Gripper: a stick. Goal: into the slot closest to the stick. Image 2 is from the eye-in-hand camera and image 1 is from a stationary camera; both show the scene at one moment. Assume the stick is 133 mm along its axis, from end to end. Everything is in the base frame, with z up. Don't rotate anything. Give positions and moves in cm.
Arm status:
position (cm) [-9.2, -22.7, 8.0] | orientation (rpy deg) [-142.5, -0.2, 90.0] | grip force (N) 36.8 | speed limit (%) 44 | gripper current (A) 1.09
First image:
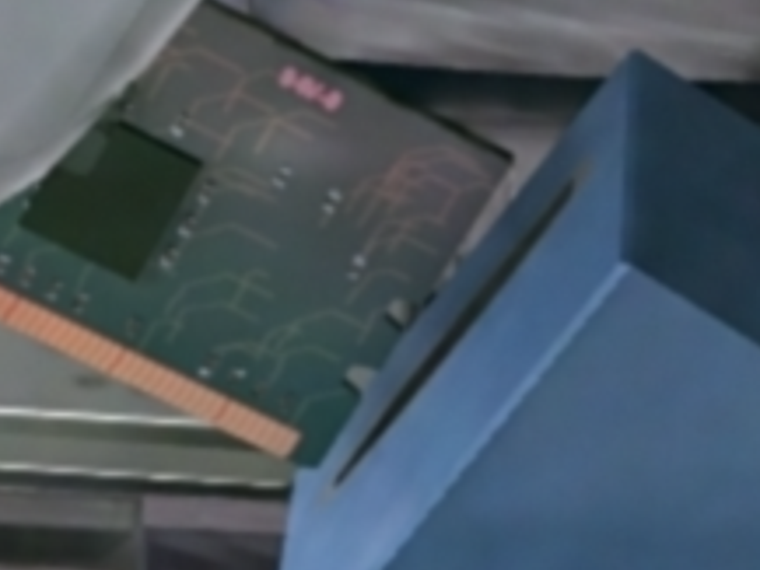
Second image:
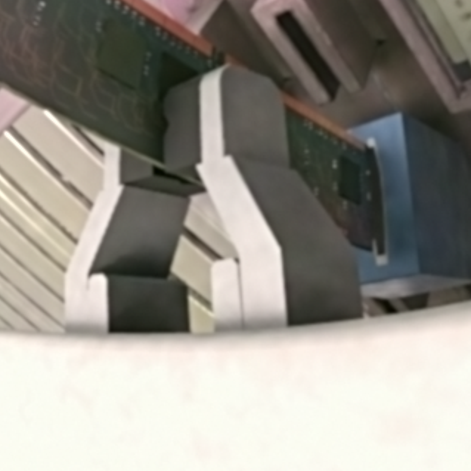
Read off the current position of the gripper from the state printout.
[-9.2, -22.7, 8.0]
